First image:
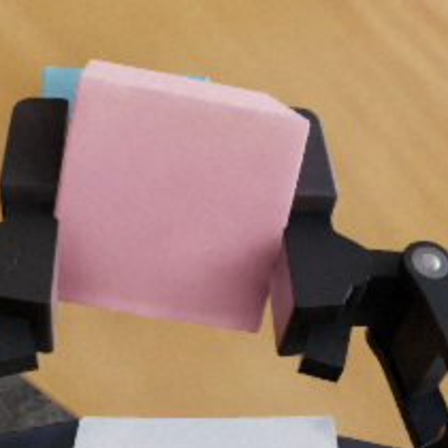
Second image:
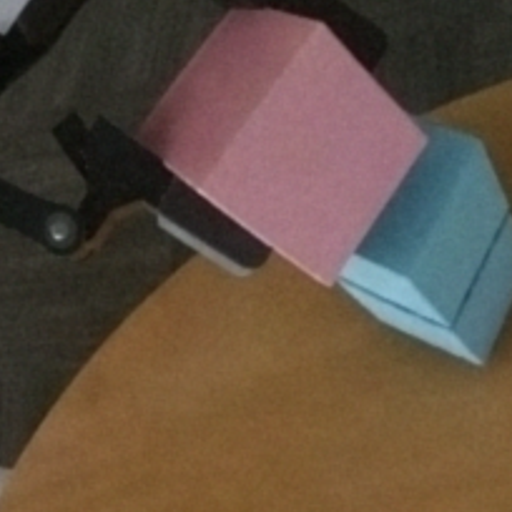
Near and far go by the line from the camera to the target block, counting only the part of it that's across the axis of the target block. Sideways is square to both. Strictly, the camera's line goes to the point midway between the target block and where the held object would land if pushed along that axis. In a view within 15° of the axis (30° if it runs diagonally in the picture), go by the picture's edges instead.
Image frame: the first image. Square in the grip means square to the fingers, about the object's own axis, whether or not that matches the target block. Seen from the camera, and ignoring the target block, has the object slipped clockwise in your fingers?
Yes

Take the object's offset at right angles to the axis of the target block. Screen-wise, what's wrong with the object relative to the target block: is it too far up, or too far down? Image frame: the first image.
It's too far down on the screen.

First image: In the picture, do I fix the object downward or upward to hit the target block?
Fix it upward in the picture.

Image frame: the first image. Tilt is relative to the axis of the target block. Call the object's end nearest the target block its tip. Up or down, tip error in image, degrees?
Up 20°

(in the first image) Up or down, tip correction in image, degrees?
Down 20°

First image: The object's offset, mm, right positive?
6.7 mm

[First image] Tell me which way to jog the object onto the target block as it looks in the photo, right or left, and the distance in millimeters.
Left, 6.7 millimeters

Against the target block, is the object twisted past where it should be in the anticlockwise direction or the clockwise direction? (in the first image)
clockwise

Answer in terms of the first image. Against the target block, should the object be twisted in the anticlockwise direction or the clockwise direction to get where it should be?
anticlockwise

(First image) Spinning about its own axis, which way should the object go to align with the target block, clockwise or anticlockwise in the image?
It should go anticlockwise.
